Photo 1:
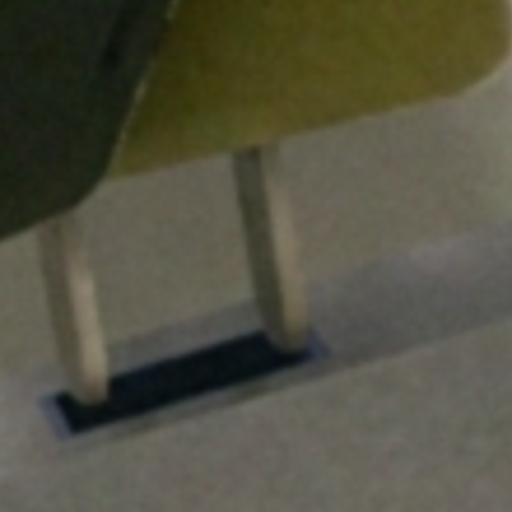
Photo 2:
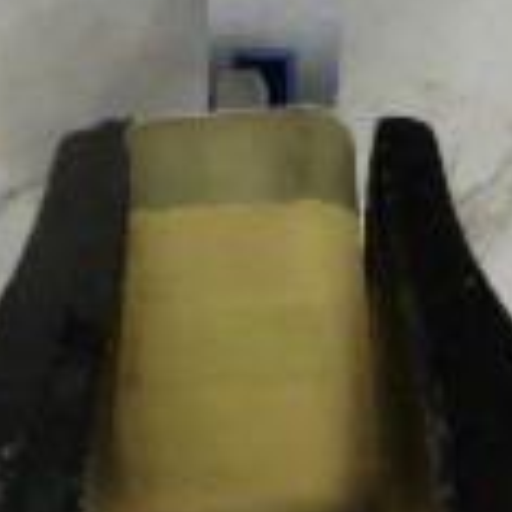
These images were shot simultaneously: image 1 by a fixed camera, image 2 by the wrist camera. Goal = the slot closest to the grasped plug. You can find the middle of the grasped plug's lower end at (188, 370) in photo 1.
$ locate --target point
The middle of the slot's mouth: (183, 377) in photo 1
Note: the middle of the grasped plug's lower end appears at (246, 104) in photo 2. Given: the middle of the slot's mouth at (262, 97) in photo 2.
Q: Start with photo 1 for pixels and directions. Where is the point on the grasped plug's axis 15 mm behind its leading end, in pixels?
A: (148, 134)

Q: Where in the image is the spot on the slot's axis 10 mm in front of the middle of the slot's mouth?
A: (142, 226)

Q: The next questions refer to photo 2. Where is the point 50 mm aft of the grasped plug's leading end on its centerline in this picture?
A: (251, 467)

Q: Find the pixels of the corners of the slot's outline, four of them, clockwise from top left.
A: (234, 54), (293, 54), (289, 137), (234, 137)

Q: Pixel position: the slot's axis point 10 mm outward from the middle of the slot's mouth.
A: (263, 154)

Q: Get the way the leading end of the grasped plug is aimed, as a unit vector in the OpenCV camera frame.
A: [-0.03, -0.79, 0.61]

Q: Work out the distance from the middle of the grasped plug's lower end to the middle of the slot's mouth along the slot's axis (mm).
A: 1.1 mm

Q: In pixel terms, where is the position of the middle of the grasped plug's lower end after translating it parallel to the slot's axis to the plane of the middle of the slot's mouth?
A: (246, 98)

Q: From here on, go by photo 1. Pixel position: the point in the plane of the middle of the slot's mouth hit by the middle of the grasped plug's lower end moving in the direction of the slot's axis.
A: (192, 387)

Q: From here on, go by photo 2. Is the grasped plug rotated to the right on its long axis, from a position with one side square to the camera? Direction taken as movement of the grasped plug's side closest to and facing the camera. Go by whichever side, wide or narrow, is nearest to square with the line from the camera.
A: No

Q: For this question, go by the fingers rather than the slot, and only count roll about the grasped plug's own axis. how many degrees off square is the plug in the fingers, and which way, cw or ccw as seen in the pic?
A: 6.1° ccw

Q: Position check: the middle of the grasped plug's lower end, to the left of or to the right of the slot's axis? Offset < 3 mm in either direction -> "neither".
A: neither

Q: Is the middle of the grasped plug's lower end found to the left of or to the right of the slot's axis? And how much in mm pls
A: Left, 2.1 mm

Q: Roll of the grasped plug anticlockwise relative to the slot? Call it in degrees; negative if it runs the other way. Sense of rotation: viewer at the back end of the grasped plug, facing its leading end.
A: 6.8

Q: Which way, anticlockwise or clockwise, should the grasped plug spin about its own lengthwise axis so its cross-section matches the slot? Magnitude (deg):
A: Clockwise, 6.8 degrees

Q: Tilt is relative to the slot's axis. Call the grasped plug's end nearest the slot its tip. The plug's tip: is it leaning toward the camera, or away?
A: toward

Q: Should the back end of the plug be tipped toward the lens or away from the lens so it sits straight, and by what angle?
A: Toward the lens, 5.4°
